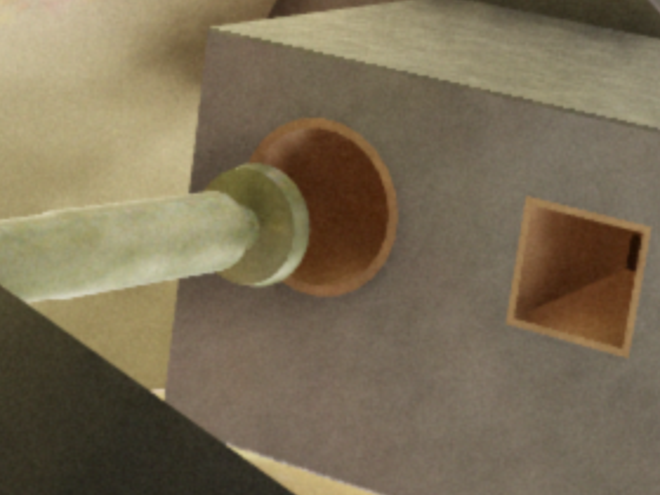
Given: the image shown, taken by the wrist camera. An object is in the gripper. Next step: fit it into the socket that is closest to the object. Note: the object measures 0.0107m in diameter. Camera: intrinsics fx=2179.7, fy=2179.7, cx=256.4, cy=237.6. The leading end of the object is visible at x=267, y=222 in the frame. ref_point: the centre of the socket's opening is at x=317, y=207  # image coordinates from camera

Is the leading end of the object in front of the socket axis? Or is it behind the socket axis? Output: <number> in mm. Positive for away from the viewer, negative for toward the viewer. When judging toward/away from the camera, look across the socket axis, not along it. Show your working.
Leading end at x=267, y=222, socket at x=317, y=207
Gap along the axis ≈ 5.3 mm
Pushed straight in, it lands at x=298, y=214
Its miss has a component of 20.7 px away from the viewer
Scale that way ≈ 9.54 px/mm
Offset = 20.7 / 9.54 = 2.2 mm
Answer: 2.2

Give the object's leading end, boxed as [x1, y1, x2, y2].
[219, 165, 317, 280]

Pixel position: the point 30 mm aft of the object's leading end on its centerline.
x=60, y=254

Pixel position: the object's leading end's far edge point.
x=221, y=236

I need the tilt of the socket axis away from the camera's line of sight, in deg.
31°

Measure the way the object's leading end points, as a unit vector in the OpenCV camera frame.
[0.53, -0.09, 0.84]

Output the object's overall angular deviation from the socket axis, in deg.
4°
